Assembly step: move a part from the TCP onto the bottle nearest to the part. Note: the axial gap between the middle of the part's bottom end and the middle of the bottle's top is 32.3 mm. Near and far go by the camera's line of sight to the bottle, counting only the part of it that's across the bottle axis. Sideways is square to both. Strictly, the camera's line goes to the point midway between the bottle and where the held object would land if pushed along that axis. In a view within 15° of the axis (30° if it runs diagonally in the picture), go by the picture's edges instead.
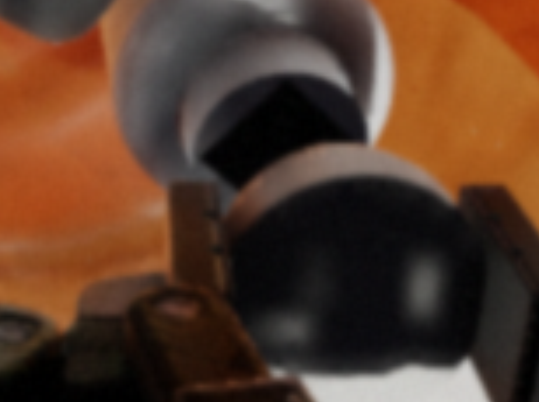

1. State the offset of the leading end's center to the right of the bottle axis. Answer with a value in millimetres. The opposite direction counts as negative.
1.7

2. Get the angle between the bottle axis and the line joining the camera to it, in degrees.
33°

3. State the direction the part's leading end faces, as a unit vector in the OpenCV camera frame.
[0.04, -0.30, 0.95]

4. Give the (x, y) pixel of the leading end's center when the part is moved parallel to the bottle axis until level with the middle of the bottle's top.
(290, 150)

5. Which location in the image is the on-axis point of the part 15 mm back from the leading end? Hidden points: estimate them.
(351, 301)

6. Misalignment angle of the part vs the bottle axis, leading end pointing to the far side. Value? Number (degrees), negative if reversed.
12

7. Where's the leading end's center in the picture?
(334, 257)

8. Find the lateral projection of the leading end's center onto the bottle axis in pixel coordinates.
(324, 261)

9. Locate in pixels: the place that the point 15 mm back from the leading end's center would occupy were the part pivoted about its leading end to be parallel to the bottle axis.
(359, 318)

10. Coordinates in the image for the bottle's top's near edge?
(251, 79)

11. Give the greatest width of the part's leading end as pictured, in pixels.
239 px

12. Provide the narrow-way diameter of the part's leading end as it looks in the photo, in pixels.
212 px
